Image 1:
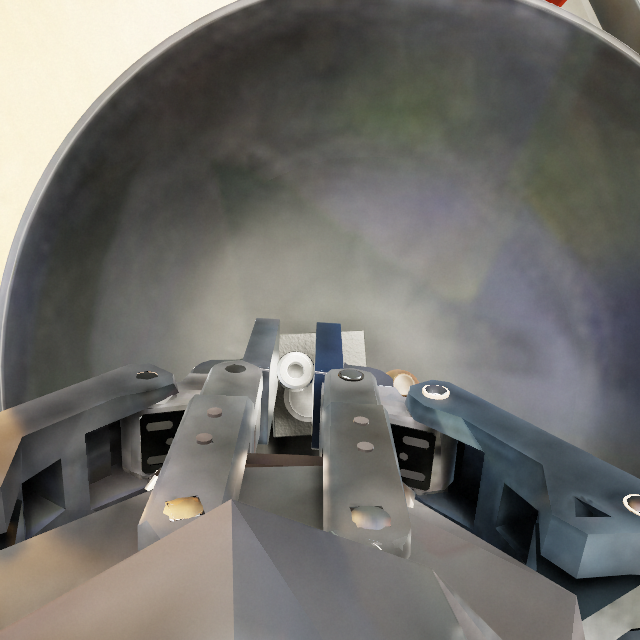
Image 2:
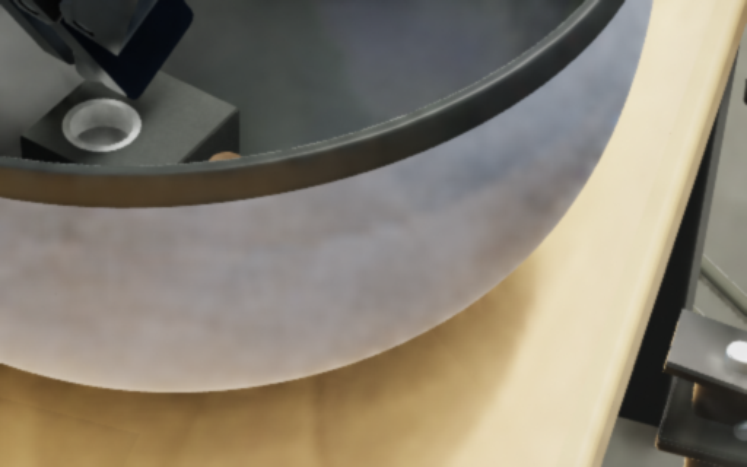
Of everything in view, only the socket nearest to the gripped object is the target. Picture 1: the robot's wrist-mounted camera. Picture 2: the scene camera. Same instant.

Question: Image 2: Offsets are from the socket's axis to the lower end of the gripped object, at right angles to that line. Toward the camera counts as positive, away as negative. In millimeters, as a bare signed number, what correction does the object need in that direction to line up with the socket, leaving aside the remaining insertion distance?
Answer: 8.0

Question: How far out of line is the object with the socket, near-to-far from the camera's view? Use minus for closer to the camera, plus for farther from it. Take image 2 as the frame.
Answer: +8.0 mm

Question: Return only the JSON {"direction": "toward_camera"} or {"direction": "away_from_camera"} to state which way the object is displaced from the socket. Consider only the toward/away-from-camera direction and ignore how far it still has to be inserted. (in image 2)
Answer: {"direction": "away_from_camera"}

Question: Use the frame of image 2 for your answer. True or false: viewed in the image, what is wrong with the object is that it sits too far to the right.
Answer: True
